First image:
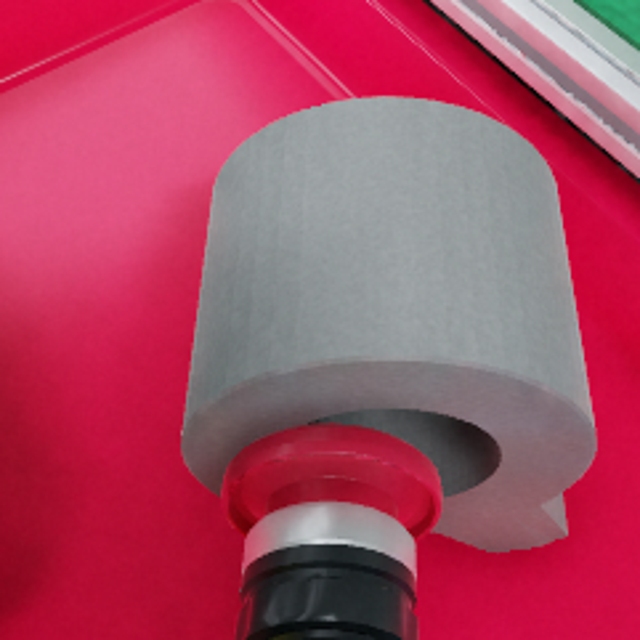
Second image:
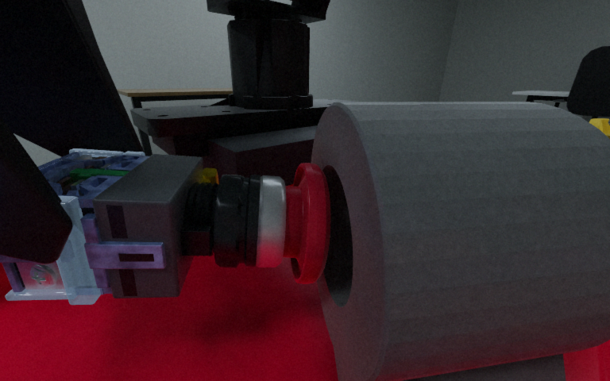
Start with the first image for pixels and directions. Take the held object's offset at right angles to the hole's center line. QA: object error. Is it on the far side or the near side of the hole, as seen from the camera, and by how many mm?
Far side, 2 mm

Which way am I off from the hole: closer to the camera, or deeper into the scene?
Deeper into the scene.

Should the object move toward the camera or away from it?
toward

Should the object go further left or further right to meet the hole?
right

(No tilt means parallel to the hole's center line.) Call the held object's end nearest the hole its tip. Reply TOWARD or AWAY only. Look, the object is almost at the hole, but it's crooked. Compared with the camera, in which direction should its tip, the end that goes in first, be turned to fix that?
TOWARD

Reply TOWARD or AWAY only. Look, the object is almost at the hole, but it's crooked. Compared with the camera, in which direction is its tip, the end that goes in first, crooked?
AWAY
